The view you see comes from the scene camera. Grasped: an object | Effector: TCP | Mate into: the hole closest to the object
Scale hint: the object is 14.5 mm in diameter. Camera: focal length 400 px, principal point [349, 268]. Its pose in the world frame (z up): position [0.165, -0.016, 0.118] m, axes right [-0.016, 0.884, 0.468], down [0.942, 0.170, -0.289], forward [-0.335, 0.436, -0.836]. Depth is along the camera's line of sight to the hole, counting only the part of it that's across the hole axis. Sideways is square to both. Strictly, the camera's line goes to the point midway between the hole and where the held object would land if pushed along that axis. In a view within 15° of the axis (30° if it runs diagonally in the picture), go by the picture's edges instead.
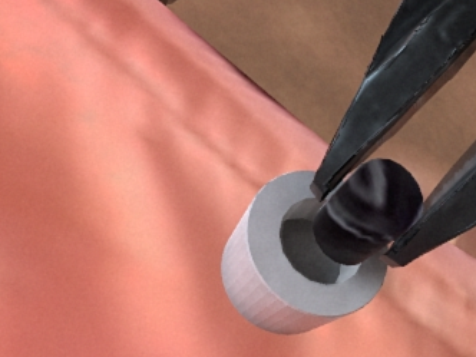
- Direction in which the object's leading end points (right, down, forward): [-0.48, 0.34, 0.81]

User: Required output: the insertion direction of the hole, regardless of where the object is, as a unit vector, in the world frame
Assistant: [0.00, 0.00, -1.00]

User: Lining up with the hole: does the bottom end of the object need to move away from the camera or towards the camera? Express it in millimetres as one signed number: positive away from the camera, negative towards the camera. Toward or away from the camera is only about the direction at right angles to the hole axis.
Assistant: -1.5

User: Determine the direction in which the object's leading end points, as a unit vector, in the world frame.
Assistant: [0.05, -0.02, -1.00]
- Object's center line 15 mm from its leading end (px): [382, 200]
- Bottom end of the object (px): [344, 233]

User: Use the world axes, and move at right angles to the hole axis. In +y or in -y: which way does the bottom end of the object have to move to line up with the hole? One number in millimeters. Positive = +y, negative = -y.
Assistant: -2.3

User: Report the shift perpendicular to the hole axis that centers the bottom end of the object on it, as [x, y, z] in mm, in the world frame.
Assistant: [-0.1, -2.3, 0.0]

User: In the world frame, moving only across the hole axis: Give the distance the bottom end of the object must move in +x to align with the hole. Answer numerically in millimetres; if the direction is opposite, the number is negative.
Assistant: -0.1
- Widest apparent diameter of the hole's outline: 94 px
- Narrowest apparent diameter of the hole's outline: 78 px

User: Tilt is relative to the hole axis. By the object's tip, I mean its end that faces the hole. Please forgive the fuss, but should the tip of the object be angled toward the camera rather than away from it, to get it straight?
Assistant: No

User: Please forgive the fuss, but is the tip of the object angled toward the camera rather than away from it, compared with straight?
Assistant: Yes
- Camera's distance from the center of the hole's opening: 9.0 cm
